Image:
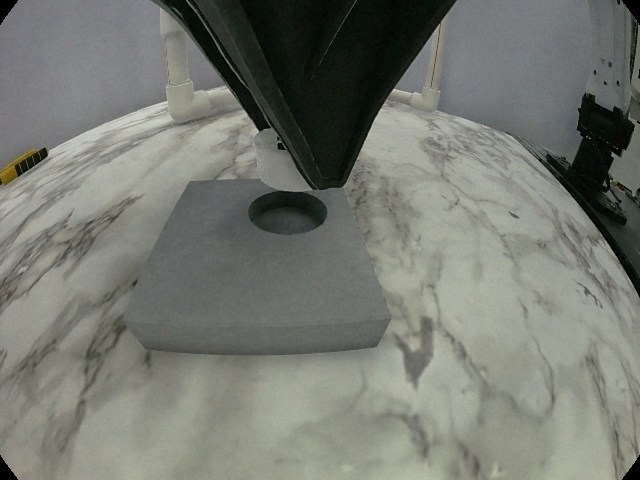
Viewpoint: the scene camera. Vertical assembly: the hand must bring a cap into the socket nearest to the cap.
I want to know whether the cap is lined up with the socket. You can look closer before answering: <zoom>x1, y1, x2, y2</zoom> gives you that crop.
<zoom>210, 110, 370, 270</zoom>
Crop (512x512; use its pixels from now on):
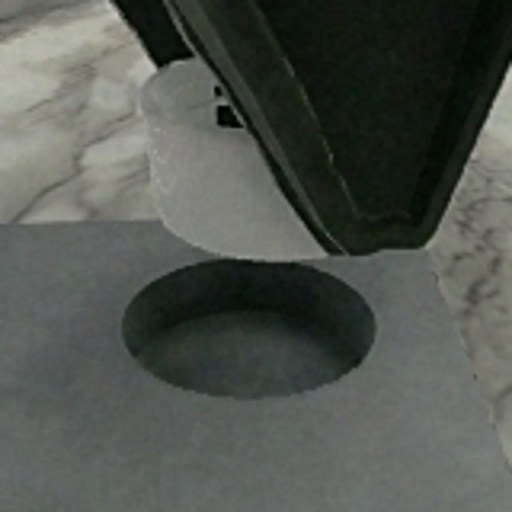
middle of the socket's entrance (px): (249,319)
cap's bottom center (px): (283,200)
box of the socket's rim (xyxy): [121, 257, 376, 398]
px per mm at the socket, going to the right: 8.0
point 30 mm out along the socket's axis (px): (254,87)
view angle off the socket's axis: 57°
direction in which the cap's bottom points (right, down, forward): [-0.03, 0.74, 0.67]
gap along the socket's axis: 15.5 mm
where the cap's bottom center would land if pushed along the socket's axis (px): (278,310)

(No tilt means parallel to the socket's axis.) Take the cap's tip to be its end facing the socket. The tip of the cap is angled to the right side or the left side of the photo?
It is angled to the right side.

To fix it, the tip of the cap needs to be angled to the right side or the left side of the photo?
It needs to be angled to the left side.

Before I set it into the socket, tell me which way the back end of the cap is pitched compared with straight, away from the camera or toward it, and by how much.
Toward the camera by 2°

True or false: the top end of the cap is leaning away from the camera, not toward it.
False

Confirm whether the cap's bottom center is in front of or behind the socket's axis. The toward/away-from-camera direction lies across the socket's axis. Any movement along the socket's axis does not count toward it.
behind
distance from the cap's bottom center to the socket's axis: 4.3 mm
